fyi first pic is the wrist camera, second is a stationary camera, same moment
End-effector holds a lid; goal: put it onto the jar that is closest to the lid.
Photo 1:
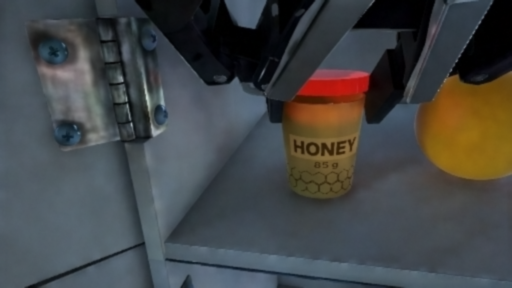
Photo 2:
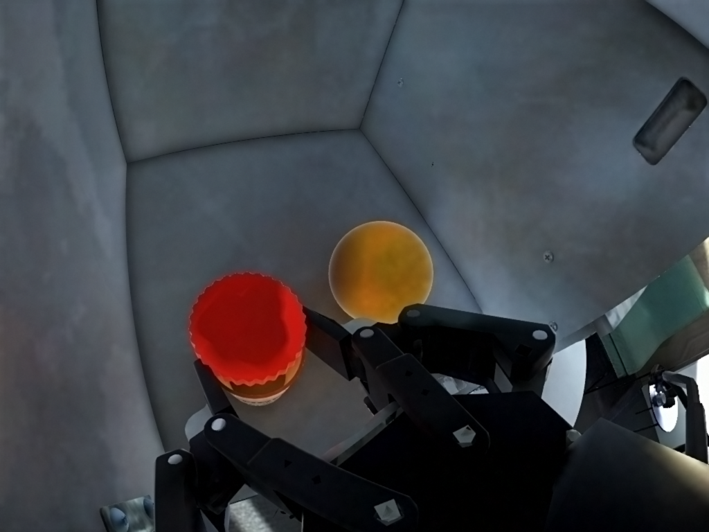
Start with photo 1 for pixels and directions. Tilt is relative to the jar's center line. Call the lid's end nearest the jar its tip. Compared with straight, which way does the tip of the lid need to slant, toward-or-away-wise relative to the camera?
Away from the camera
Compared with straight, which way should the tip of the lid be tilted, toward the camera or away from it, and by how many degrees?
Away from the camera, 2°
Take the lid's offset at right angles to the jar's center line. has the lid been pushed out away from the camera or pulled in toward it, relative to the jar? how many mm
pushed out away from the camera, 7.6 mm
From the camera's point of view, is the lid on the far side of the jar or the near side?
The far side
